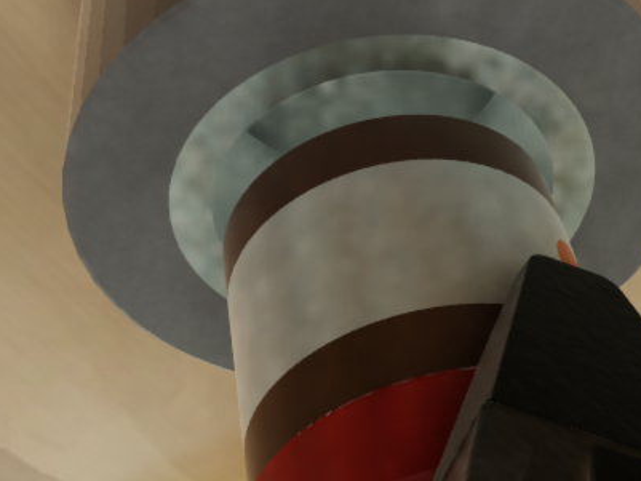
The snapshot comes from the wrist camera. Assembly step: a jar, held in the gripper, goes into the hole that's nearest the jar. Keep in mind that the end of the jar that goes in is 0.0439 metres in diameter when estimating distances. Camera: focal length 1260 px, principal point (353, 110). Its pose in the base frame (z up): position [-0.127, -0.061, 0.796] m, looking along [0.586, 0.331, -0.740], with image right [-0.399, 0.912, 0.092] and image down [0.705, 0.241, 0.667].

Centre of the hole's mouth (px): (384, 201)
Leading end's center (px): (386, 229)
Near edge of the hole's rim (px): (364, 72)
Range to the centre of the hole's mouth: 17.3 cm
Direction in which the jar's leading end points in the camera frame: [-0.16, -0.65, 0.74]
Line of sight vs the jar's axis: 48°
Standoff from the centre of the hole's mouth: 5.5 mm
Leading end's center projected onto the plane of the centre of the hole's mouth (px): (382, 199)

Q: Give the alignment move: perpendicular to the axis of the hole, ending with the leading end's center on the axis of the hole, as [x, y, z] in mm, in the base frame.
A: [0.3, 0.4, 0.0]

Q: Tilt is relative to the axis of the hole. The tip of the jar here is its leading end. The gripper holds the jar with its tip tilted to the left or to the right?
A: The tip is tilted to the left.

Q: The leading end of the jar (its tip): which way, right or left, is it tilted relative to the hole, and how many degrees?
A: Left, 4°

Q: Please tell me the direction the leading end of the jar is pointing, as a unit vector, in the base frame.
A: [0.04, -0.05, -1.00]

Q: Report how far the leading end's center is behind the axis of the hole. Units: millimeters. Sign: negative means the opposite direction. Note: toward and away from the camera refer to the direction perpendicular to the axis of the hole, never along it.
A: -0.4

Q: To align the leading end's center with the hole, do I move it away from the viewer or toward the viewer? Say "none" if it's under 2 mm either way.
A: none

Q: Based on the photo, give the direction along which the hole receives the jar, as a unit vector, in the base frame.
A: [0.00, 0.00, -1.00]

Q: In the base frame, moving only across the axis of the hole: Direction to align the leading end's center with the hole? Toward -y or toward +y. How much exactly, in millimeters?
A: +y, 0.4 mm
